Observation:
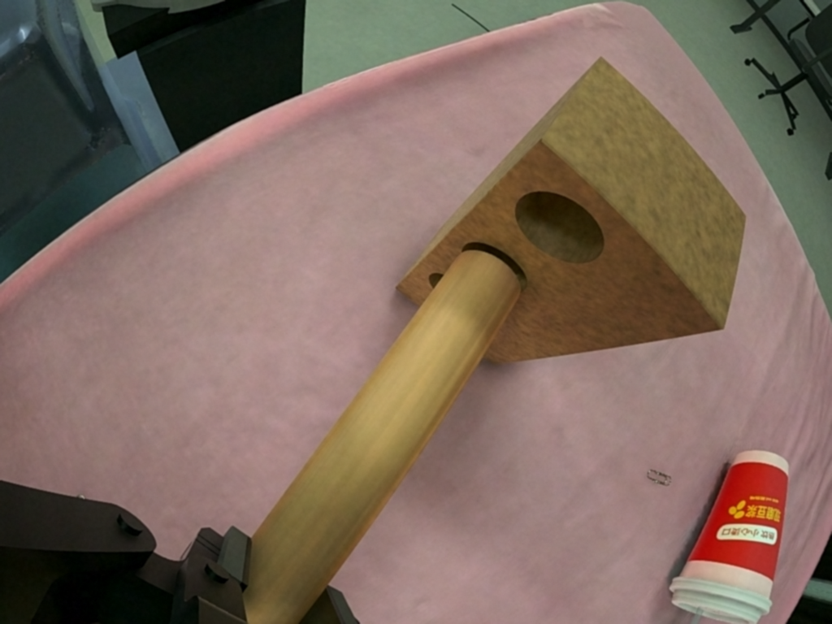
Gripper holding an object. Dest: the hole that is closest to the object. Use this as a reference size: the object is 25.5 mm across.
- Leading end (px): [489, 275]
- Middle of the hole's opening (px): [493, 268]
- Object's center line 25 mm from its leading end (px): [452, 330]
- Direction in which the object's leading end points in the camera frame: [0.55, -0.74, 0.38]
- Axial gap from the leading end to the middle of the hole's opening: 0.32 cm
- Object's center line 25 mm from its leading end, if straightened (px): [451, 332]
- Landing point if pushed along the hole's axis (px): [493, 268]

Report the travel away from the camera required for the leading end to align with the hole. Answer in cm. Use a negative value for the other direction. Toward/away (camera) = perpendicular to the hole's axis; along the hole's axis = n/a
0.00

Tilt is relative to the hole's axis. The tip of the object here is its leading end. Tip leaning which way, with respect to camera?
Away from the camera.
